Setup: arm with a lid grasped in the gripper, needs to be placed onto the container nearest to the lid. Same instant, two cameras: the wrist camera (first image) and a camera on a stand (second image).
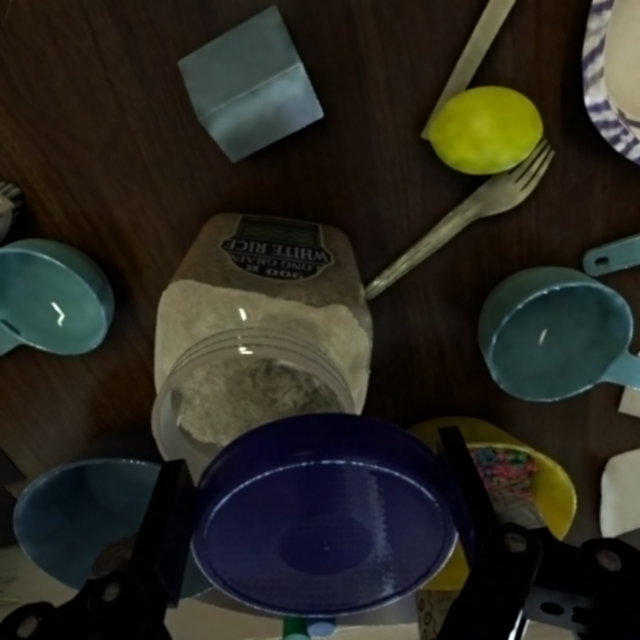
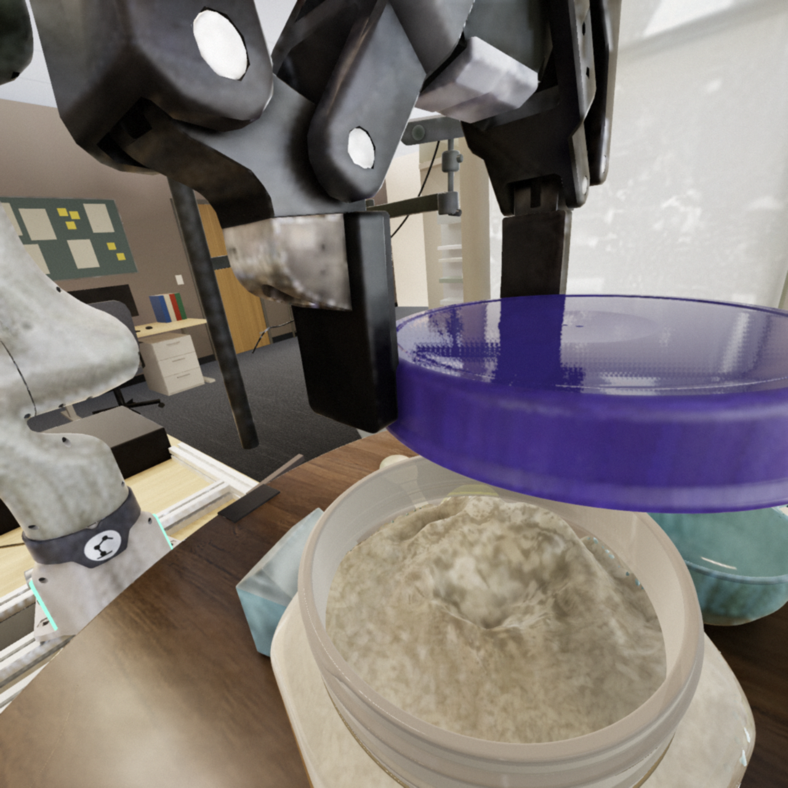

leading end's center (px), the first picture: (323, 508)
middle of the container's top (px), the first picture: (255, 437)
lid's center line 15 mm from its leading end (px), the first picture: (325, 545)
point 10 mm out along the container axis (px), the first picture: (253, 454)
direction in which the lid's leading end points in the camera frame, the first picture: [-0.04, -0.50, 0.86]
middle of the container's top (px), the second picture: (478, 534)
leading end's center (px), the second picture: (566, 384)
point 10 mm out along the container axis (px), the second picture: (477, 501)
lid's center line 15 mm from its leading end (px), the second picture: (572, 324)
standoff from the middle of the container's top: 32.0 mm
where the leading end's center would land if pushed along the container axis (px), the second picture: (557, 492)
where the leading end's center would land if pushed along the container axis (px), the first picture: (320, 446)
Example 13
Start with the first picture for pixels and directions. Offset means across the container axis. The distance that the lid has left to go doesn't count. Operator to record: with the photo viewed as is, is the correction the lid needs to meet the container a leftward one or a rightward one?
Leftward
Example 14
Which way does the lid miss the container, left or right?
right
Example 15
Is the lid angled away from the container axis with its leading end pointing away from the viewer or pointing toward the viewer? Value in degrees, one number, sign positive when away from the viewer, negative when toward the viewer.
-1
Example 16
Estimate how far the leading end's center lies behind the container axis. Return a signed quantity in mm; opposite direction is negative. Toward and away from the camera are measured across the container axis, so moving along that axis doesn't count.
4.7
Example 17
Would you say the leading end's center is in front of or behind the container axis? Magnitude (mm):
behind, 4.7 mm
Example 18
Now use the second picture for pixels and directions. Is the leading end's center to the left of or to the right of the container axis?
right
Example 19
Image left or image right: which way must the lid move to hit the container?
Image left
